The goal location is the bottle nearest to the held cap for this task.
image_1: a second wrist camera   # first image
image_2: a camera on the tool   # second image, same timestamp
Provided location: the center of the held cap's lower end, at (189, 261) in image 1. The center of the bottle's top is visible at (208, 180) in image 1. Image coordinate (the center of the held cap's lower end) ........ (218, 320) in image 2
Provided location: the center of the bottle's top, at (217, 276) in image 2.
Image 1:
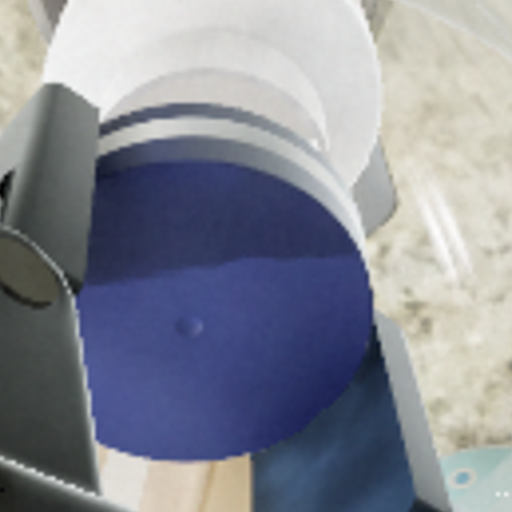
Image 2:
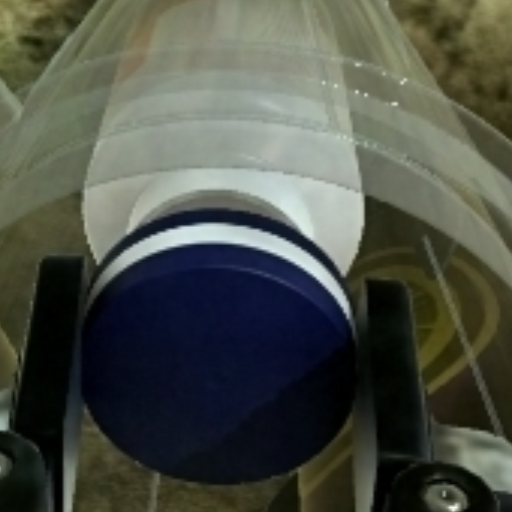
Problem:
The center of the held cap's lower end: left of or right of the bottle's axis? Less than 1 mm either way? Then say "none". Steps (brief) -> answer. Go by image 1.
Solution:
Leading end at (189, 261), bottle at (208, 180)
Gap along the axis ≈ 16.1 mm
Pushed straight on, it lands at (194, 190)
Its miss has a component of 13.3 px left
Scale that way ≈ 7.81 px/mm
Offset = 13.3 / 7.81 = 1.7 mm
=> Left
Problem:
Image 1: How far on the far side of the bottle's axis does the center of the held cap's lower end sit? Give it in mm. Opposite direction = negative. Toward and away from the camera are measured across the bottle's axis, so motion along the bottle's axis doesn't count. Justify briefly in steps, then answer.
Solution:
Image 1: leading end at (189, 261), bottle at (208, 180)
Image 2: leading end at (218, 320), bottle at (217, 276)
Let g be the gap along the axis, d the offset away from image 1's camera, and s the offset to the right in image 1
s ≈ -1.7 mm
In image 1 it looks 9.4 mm out along the axis: 0.51 g + 0.86 d + 0.01 s = 9.4
In image 2 it looks 6.5 mm out along the axis: 0.52 g - 0.69 d + 0.51 s = 6.5
Solving: g = 16.1 mm, d = 1.4 mm
=> 1.4
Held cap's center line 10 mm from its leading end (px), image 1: (189, 309)
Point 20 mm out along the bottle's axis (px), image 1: (203, 271)
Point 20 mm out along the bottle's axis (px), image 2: (213, 348)
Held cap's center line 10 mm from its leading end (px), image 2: (216, 365)
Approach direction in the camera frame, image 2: [0.09, -0.34, 0.93]
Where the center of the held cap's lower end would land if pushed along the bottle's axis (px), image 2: (221, 264)
